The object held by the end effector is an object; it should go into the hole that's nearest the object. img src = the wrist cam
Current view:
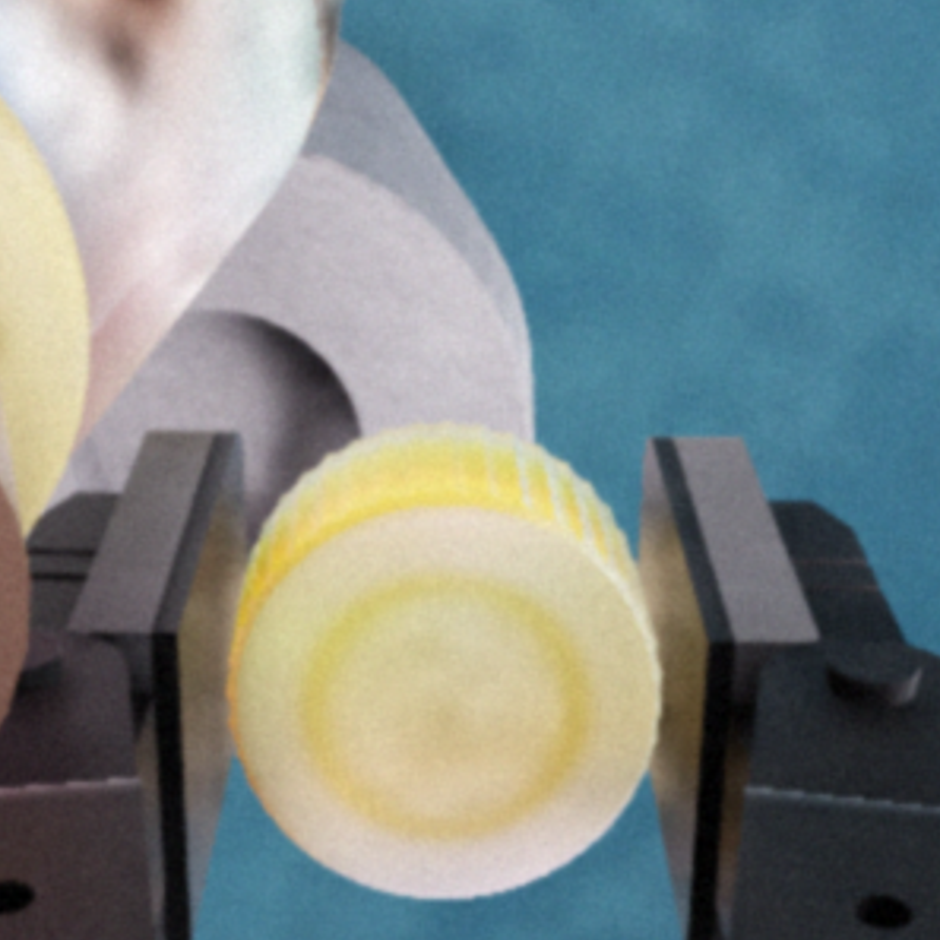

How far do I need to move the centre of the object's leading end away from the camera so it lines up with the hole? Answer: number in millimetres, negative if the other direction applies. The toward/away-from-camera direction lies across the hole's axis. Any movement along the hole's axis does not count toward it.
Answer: 14
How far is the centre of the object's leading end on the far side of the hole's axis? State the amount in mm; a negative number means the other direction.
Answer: -14
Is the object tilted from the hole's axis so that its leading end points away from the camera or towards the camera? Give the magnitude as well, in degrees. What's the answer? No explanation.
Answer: 4° away
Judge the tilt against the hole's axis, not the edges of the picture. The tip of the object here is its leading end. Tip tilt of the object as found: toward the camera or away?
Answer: As found, the tip is tilted 4° away from the camera.
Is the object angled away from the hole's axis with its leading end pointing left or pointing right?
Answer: left
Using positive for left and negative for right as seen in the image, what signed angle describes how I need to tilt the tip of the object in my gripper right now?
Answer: -2°
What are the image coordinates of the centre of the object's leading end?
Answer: [440, 614]
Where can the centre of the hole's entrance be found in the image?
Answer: [216, 453]
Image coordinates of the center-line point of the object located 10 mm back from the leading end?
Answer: [443, 658]
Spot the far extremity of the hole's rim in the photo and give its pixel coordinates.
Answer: [180, 586]
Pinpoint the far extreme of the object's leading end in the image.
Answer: [385, 792]
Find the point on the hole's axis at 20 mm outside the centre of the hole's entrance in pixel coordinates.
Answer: [188, 514]
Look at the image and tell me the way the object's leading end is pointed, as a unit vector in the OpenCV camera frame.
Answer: [0.00, -0.29, 0.96]
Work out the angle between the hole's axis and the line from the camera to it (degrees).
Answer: 19
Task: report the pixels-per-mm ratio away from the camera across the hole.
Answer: 8.9
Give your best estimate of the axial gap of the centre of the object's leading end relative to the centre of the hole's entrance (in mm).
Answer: 62
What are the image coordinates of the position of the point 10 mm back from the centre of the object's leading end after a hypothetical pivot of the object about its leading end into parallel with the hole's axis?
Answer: [435, 665]
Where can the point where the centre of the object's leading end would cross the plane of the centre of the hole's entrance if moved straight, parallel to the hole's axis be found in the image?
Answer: [462, 396]
